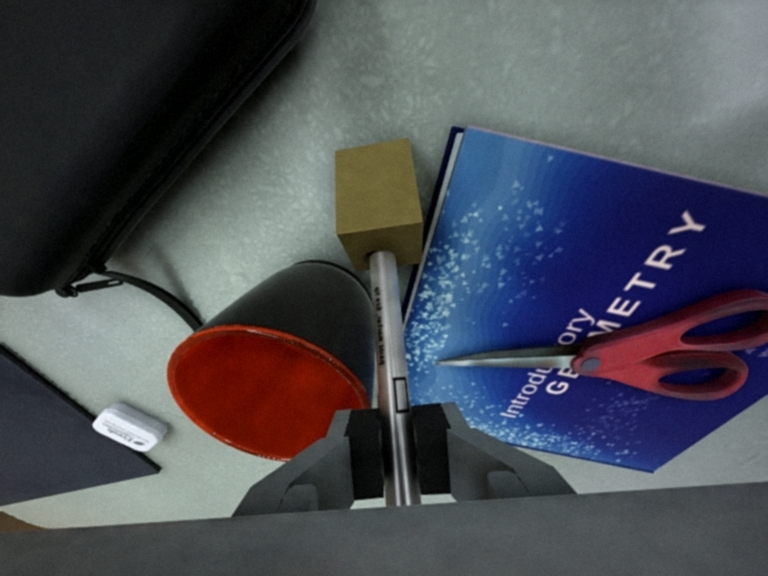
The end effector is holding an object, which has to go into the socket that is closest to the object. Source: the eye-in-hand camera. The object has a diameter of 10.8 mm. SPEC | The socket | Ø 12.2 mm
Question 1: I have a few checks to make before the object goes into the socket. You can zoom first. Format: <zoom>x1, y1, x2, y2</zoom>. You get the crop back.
<zoom>310, 200, 440, 330</zoom>
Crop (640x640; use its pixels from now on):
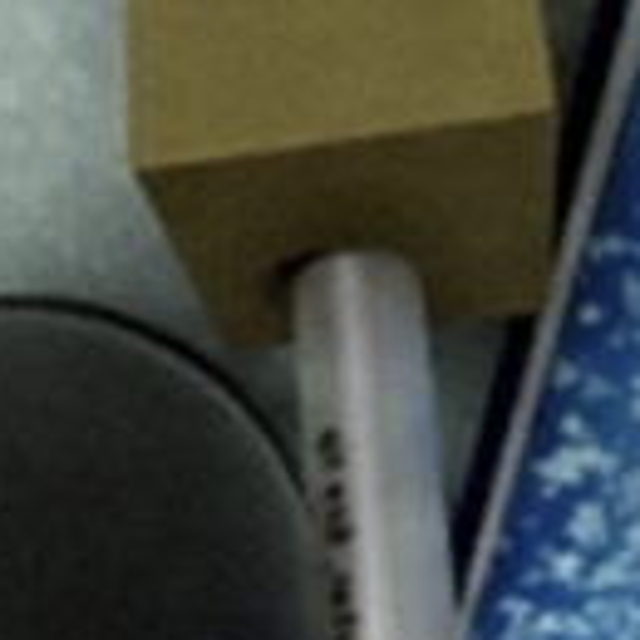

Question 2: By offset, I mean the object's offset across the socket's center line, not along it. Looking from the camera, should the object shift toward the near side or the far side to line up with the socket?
Far side

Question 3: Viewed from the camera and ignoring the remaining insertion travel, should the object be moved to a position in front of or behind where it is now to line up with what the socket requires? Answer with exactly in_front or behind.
behind

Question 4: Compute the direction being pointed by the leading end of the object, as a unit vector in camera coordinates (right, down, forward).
[-0.08, -0.92, 0.39]

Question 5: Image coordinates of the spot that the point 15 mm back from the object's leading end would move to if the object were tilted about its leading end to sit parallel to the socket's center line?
(370, 437)

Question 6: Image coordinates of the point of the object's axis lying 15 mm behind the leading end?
(369, 437)

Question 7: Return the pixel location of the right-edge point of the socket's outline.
(396, 279)

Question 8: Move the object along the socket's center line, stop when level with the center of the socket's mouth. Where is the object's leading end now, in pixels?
(353, 250)

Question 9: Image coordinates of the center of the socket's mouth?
(328, 284)

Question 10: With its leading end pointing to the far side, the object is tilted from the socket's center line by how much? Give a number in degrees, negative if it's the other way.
0

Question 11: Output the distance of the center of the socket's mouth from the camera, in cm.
11.4 cm

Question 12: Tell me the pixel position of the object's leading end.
(355, 276)

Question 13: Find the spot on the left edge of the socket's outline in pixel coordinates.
(261, 290)
